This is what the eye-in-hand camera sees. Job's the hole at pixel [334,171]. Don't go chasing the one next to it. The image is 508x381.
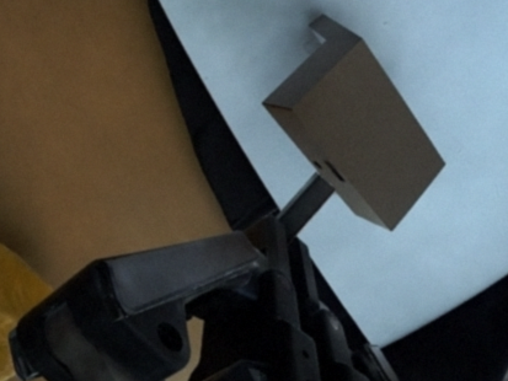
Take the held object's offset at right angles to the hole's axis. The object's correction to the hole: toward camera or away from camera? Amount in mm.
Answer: Away from camera, 5 mm.

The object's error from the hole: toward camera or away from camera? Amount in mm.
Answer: Toward camera, 5 mm.
